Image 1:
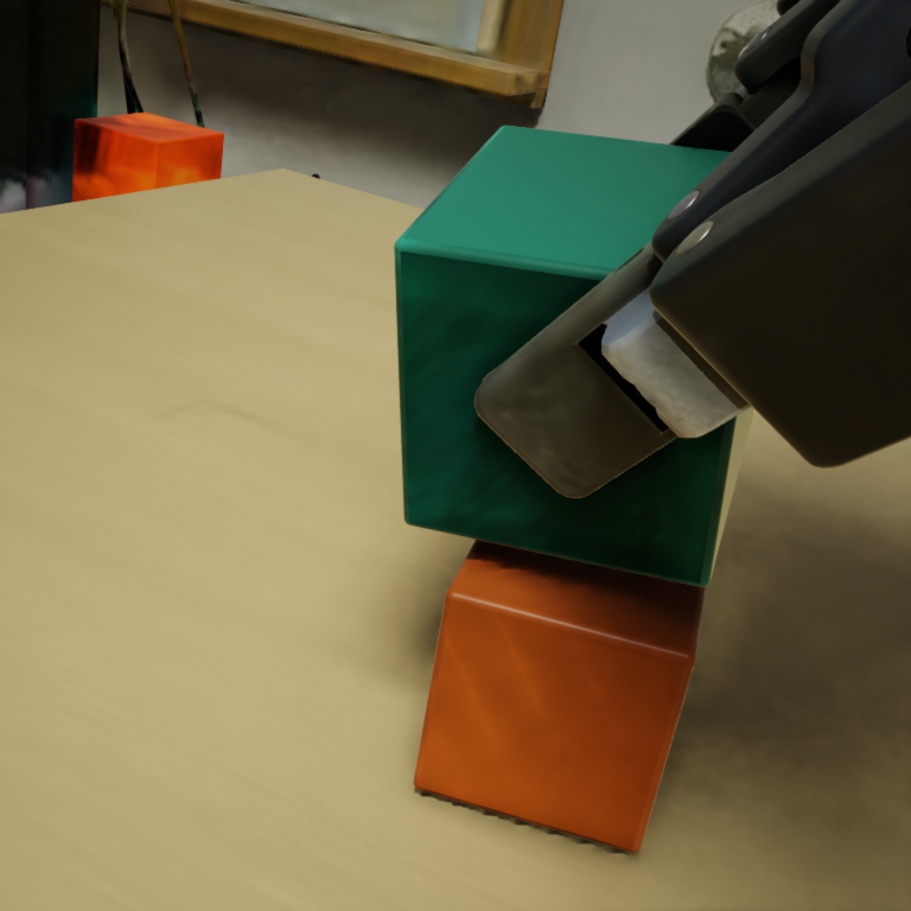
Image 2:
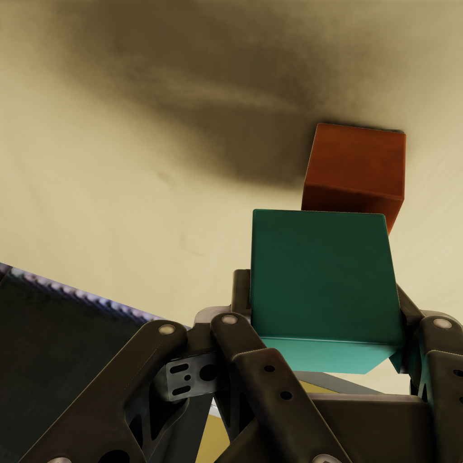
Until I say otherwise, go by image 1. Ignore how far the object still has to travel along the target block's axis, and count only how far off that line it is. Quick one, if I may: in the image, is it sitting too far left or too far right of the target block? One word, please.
left

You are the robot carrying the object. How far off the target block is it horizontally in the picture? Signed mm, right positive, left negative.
-3.7 mm

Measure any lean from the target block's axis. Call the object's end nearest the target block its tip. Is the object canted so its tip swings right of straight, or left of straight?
Right

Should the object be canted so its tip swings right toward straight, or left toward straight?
Left

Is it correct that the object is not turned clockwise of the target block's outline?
No

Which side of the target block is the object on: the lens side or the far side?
the far side

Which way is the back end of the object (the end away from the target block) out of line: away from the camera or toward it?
Toward it
